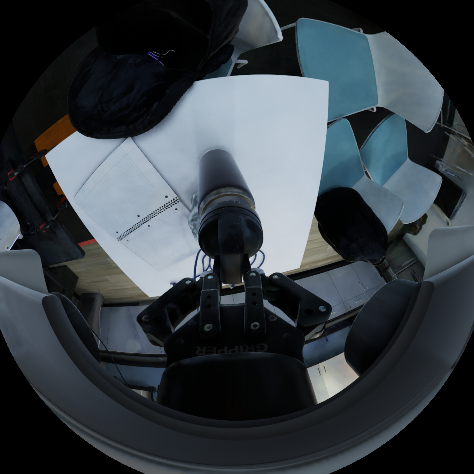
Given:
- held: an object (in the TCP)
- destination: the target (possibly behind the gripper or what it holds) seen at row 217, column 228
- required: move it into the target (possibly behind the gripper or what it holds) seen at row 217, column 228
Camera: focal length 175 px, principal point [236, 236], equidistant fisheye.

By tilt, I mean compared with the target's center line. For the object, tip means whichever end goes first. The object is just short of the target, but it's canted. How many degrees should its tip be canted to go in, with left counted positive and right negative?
+7.1°

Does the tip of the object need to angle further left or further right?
Further left

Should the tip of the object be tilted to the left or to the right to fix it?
The tip should be tilted to the left.

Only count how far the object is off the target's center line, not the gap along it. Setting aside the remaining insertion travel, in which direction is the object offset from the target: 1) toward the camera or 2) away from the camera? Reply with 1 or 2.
1

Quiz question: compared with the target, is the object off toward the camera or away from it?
Toward it
